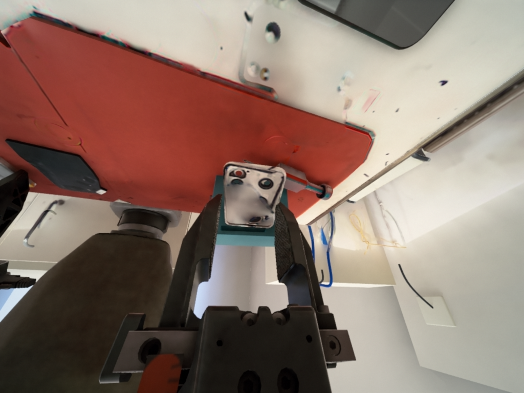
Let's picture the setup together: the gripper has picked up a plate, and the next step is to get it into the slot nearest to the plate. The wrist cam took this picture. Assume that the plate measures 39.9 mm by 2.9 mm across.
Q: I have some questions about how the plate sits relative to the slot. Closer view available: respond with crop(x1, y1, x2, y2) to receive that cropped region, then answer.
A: crop(200, 150, 310, 260)
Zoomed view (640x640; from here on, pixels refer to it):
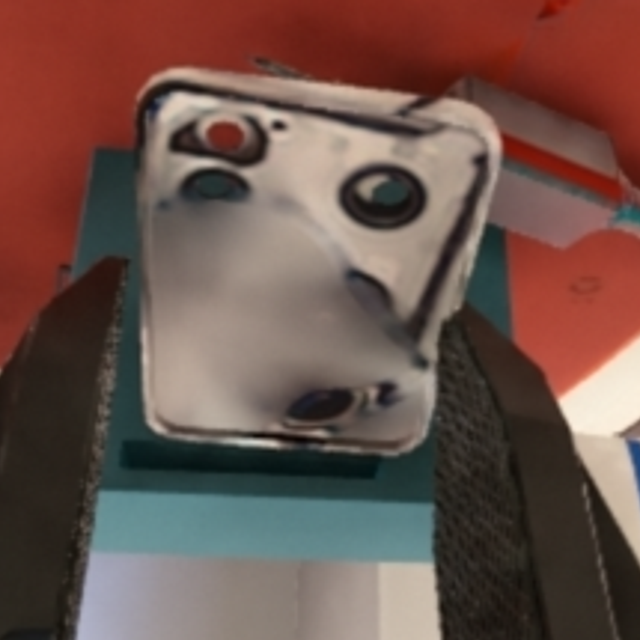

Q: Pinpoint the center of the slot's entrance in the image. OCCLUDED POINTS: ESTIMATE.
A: (253, 459)

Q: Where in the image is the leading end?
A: (284, 440)

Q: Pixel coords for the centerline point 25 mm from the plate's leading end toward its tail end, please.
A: (299, 329)

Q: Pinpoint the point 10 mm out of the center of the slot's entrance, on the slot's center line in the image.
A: (254, 435)

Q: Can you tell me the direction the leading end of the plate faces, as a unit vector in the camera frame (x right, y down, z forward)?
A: [-0.13, 0.69, 0.71]

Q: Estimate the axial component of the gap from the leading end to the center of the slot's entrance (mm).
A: 13.8

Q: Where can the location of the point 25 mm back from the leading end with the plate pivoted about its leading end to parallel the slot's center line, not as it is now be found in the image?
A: (292, 366)

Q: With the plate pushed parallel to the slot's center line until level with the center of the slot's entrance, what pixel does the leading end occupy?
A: (281, 473)

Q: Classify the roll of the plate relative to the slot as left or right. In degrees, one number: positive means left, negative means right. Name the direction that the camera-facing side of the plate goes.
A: +1

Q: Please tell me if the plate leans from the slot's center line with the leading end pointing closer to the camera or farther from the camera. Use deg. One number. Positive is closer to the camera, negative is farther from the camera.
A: +13

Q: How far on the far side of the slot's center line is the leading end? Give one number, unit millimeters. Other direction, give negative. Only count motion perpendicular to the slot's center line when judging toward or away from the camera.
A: -2.0

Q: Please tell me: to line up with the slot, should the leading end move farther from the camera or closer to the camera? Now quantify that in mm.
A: 2.0 mm farther

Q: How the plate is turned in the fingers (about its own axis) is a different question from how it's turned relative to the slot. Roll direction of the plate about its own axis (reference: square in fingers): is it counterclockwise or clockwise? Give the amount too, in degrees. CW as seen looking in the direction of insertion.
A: 3 degrees clockwise

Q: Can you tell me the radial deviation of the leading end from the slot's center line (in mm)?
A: 4.9
